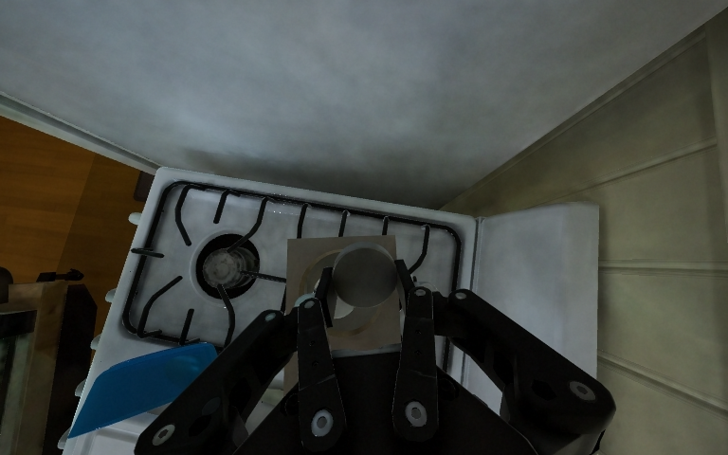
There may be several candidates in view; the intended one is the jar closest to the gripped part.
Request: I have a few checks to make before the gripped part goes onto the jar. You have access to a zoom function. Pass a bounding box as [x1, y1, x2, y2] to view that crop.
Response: [250, 170, 430, 350]
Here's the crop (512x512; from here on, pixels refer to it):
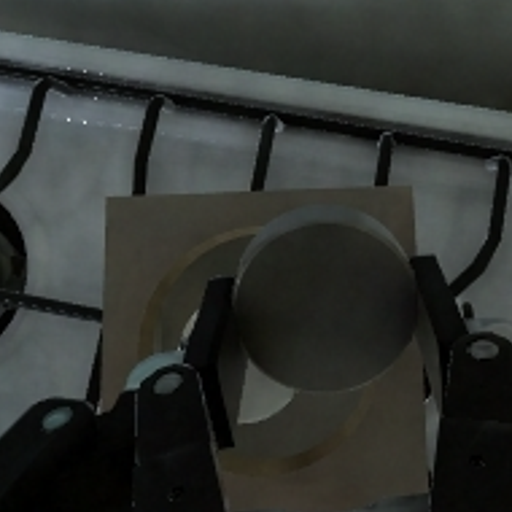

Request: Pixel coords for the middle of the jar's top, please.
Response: (241, 356)

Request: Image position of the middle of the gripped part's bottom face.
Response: (323, 287)

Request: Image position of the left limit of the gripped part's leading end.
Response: (236, 289)

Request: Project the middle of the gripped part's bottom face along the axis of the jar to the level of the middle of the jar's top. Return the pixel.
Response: (326, 282)

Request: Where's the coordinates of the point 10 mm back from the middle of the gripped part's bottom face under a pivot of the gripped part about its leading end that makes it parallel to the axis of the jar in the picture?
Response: (323, 290)

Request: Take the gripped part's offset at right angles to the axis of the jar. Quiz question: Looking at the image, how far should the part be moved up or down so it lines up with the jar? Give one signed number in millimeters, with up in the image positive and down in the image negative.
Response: -22 mm

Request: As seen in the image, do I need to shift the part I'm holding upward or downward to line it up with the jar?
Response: downward

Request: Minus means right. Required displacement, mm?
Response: 26 mm

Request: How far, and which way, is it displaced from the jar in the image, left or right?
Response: 26 mm right

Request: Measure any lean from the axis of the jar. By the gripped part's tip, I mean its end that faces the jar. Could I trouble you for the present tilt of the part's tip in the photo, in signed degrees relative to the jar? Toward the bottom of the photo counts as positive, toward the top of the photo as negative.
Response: -20°

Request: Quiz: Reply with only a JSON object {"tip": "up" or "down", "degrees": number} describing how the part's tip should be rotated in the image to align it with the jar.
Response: {"tip": "down", "degrees": 20}

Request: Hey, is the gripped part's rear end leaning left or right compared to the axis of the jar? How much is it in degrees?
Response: right, 3°
